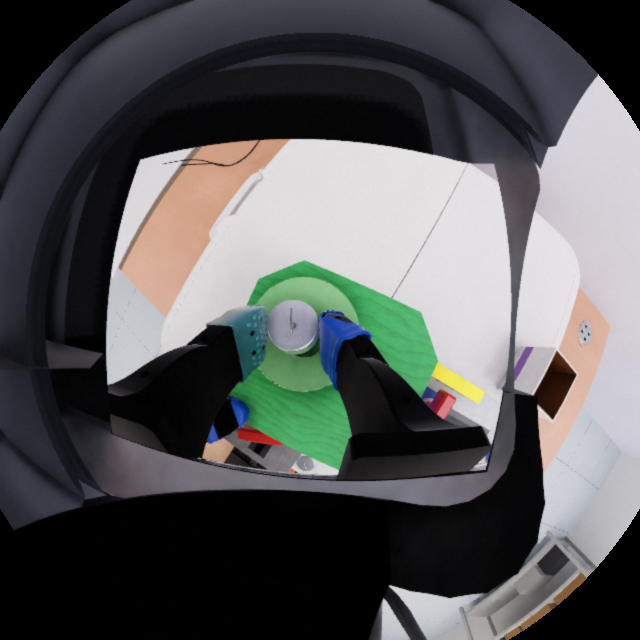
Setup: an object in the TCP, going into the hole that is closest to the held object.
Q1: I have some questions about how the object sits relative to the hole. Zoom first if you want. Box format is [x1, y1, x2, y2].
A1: [250, 280, 350, 380]
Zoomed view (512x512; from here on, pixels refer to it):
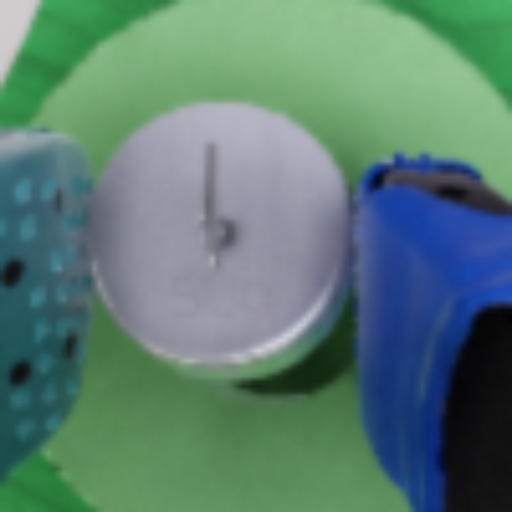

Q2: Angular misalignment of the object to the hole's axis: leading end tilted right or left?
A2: left

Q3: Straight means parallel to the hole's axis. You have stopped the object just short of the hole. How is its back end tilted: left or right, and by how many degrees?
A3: Right, 9°

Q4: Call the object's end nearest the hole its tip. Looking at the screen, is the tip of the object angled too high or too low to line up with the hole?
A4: Too low

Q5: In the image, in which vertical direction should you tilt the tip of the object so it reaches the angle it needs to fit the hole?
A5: Up

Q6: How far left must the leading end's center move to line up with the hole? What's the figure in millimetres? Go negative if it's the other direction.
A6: +0.8

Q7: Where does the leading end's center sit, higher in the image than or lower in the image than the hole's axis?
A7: higher

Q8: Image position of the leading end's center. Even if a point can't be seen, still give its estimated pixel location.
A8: x=231, y=260

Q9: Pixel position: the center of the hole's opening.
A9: x=259, y=276

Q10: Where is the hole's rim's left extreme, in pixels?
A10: x=137, y=276

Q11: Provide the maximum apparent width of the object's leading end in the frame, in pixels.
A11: 244

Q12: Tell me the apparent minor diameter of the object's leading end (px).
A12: 238

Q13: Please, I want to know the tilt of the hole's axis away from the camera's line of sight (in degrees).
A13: 12

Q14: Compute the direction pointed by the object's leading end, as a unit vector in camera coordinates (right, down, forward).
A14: [-0.01, 0.22, 0.98]

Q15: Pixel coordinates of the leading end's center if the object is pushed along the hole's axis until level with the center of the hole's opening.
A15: x=266, y=264

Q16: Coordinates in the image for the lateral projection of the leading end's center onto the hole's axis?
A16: x=223, y=273
